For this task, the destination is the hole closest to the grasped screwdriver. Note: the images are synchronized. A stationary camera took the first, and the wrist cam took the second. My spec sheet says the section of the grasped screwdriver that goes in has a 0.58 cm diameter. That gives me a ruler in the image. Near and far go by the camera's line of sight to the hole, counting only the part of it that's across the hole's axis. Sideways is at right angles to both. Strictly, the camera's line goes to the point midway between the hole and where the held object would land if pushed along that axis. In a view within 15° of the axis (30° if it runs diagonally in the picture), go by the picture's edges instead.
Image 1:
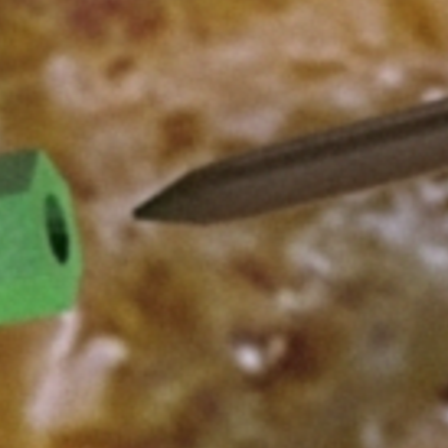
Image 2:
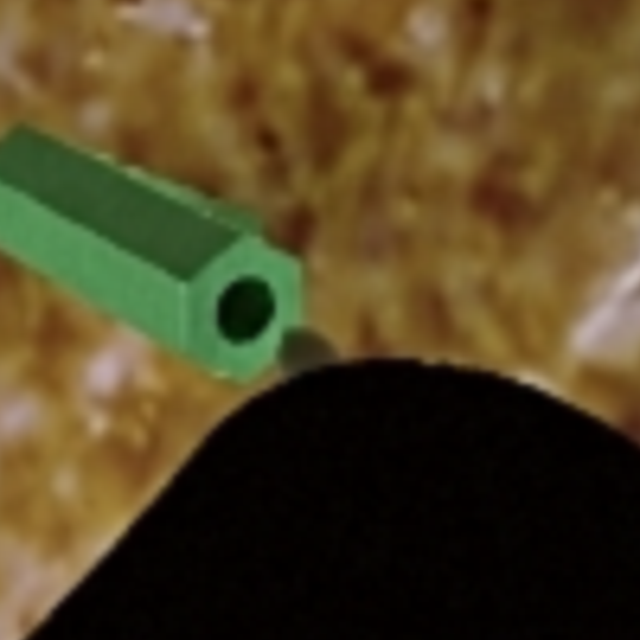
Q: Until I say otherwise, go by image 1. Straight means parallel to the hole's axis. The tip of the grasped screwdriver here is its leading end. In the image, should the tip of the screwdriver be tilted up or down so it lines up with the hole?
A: up
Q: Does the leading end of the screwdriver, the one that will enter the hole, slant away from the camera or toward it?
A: away
